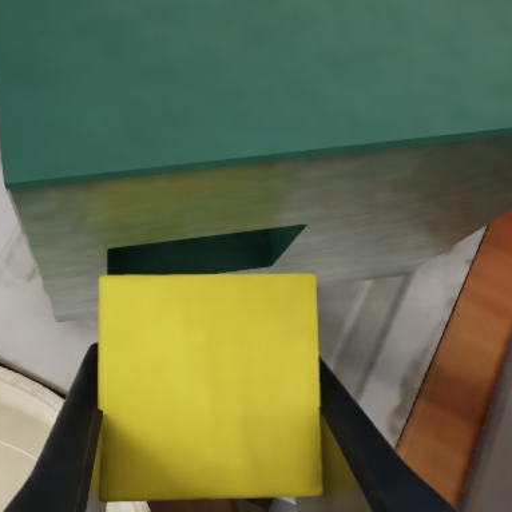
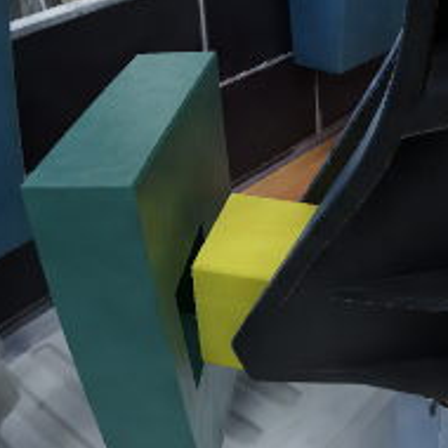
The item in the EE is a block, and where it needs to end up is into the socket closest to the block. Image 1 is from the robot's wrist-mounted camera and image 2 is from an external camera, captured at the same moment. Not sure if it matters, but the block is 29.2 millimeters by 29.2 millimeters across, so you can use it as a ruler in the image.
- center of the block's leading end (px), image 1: [201, 284]
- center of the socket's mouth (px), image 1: [199, 258]
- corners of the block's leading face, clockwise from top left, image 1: [98, 274], [317, 272], [283, 292], [108, 294]
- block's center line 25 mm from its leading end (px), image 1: [204, 455]
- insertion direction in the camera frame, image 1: [-0.16, -0.96, 0.22]
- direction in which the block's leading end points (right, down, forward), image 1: [-0.02, -0.99, 0.15]
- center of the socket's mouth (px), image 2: [198, 305]
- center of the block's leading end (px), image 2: [215, 276]
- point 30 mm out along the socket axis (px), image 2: [319, 306]
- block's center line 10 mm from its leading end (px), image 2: [256, 283]
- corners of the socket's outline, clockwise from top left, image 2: [201, 221], [217, 314], [197, 391], [174, 294]
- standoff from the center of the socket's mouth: 6 mm
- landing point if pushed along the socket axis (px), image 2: [190, 276]
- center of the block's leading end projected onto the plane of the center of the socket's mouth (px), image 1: [195, 245]
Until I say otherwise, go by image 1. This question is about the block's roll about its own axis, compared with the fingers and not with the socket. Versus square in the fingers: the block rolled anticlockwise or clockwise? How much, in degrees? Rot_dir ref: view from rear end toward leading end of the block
anticlockwise, 1°
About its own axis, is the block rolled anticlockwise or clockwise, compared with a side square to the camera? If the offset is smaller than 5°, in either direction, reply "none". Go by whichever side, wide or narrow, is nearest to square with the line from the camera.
none
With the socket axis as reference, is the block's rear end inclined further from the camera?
yes
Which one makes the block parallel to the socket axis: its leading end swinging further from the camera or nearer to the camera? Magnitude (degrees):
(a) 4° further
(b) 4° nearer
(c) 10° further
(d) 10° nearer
a
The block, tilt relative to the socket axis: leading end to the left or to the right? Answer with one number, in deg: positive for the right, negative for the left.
+8
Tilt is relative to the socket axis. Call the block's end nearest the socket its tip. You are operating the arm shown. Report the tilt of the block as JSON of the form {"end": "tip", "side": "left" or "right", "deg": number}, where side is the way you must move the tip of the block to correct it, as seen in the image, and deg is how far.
{"end": "tip", "side": "left", "deg": 8}
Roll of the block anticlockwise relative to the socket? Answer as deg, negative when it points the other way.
+3
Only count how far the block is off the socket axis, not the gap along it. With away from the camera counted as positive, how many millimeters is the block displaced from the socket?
-10 mm
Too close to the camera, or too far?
Too close.
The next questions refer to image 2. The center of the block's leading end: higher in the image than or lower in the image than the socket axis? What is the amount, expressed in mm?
higher, 7 mm
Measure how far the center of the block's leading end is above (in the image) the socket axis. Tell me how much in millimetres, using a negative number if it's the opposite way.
+7
